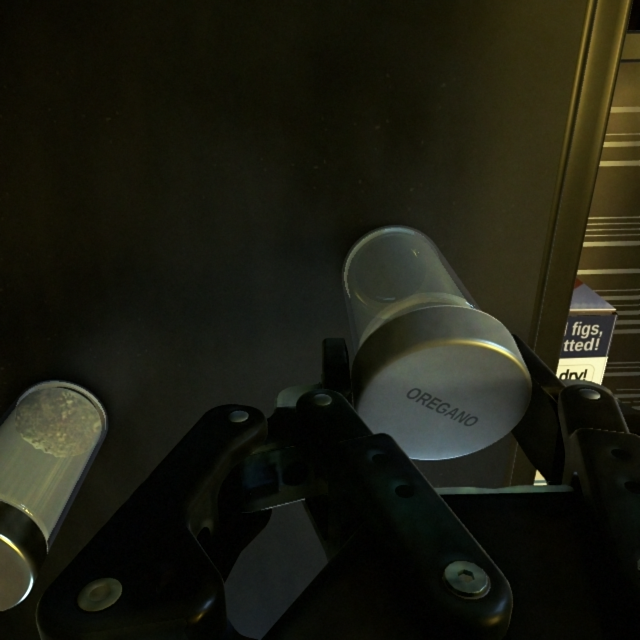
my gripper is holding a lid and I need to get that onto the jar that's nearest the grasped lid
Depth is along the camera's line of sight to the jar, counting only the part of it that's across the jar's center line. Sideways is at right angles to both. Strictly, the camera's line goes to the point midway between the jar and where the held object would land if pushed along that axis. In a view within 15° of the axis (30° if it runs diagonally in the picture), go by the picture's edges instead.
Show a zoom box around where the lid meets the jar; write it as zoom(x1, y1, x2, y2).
zoom(230, 260, 560, 590)
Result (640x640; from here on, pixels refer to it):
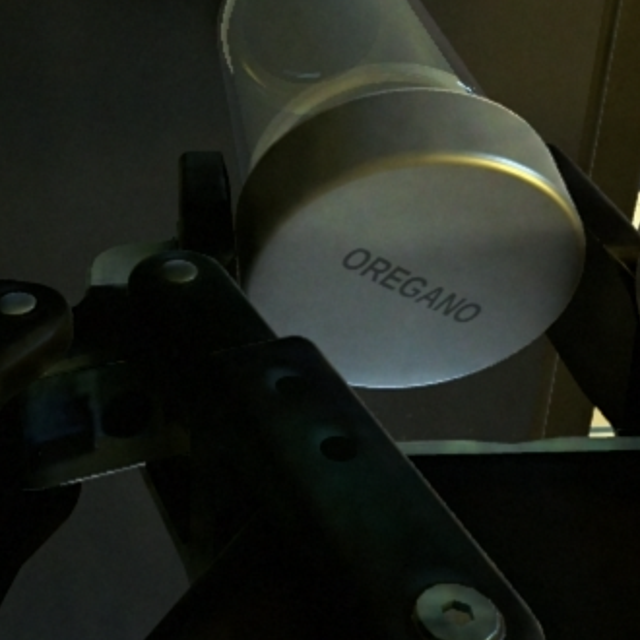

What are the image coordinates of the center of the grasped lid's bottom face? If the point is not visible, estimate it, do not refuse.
[393, 212]

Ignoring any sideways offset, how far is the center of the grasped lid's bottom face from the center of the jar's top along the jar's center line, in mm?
20.4 mm

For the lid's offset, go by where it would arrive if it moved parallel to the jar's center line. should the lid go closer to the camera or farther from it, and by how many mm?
farther from the camera, 9.6 mm

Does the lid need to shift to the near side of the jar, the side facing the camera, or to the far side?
far

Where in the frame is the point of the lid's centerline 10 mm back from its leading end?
[407, 264]

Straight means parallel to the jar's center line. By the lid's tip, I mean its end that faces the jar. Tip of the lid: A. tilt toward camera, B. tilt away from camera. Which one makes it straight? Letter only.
B

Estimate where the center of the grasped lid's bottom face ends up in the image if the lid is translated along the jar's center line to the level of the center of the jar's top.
[365, 144]

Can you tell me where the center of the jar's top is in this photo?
[383, 193]

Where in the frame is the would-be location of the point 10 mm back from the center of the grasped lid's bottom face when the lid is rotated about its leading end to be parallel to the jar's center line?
[410, 251]

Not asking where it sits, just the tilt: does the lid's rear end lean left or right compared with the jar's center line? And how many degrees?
Left, 6°
